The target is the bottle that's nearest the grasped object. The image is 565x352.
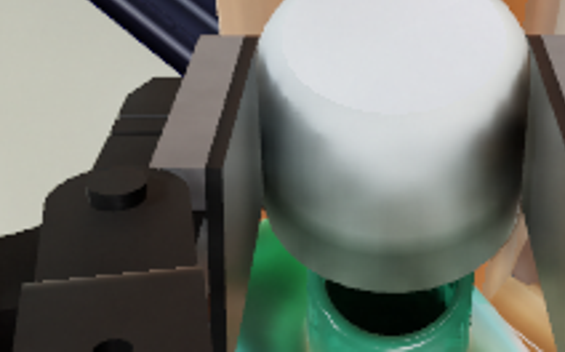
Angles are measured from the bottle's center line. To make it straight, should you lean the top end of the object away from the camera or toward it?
toward
